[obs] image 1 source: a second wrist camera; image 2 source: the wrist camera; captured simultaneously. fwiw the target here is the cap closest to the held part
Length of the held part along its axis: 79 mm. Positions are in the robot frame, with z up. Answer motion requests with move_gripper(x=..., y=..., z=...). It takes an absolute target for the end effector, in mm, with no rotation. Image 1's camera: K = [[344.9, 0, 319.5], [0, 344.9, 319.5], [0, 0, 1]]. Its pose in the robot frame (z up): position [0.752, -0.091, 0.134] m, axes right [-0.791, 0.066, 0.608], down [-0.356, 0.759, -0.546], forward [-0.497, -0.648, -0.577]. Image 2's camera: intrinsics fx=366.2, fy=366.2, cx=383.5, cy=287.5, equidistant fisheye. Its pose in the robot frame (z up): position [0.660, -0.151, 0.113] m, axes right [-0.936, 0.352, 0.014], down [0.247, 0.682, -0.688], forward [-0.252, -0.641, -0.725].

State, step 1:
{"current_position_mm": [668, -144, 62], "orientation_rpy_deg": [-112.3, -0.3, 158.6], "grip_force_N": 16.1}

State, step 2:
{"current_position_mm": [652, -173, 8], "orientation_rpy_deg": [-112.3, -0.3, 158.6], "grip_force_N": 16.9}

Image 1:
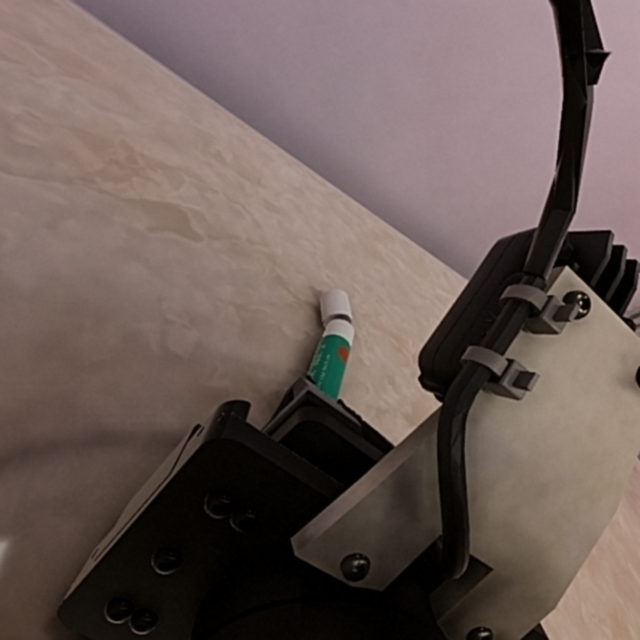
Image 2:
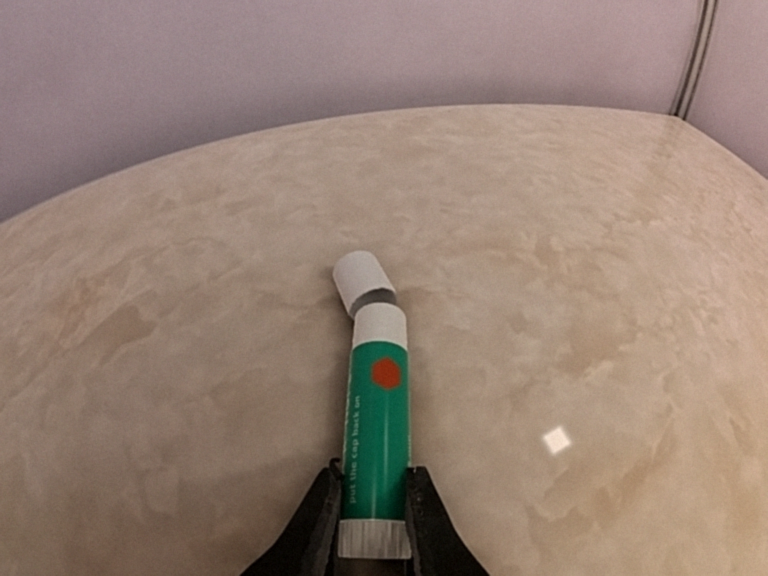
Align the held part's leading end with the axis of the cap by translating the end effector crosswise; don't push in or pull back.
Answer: move_gripper(x=652, y=-173, z=6)
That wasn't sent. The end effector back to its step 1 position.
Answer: move_gripper(x=668, y=-144, z=62)
